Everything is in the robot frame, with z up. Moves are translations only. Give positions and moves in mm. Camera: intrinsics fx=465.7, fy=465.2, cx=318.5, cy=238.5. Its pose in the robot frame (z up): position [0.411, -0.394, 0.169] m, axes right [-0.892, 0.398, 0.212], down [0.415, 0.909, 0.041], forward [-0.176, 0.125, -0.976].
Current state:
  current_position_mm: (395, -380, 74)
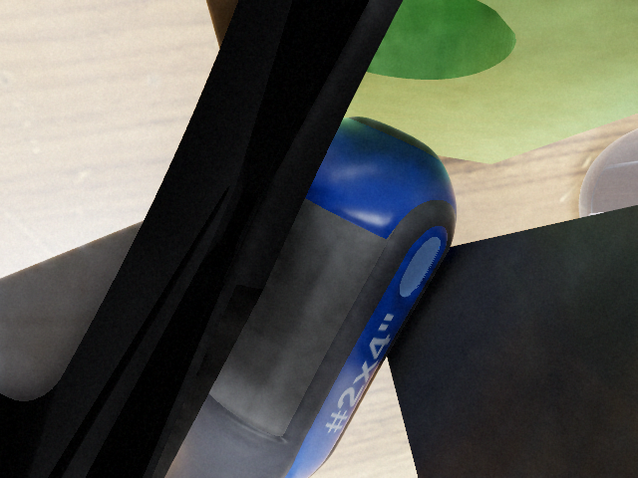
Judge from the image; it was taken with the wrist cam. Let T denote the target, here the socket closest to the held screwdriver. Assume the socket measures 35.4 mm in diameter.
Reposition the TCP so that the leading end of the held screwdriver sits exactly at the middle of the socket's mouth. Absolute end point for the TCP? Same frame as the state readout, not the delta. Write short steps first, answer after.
Now at (395, -380, 74)
Move by (-7, -14, -1)
x: 395 - 7 = 388
y: -380 - 14 = -394
z: 74 - 1 = 73
So: (388, -394, 73)
